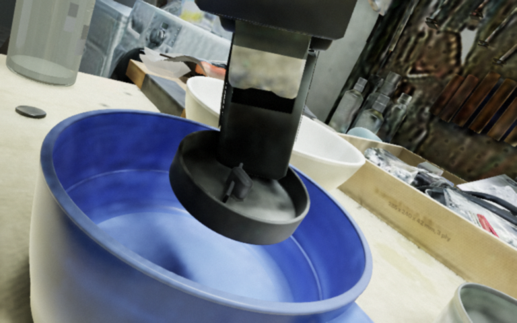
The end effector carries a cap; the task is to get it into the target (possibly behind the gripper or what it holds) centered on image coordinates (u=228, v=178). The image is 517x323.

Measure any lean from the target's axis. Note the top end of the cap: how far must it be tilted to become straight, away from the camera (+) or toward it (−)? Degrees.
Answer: 8°

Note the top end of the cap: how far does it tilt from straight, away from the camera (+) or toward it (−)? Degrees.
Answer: -8°

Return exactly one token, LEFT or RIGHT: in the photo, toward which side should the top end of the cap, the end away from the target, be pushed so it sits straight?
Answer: LEFT

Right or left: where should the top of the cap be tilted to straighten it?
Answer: left

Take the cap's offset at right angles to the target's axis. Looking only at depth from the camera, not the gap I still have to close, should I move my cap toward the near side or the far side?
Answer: Toward the far side.

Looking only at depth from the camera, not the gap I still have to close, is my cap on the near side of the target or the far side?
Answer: It's on the near side.

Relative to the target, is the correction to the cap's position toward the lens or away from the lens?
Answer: Away from the lens

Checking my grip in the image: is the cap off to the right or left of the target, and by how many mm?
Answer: Right, 3.9 mm
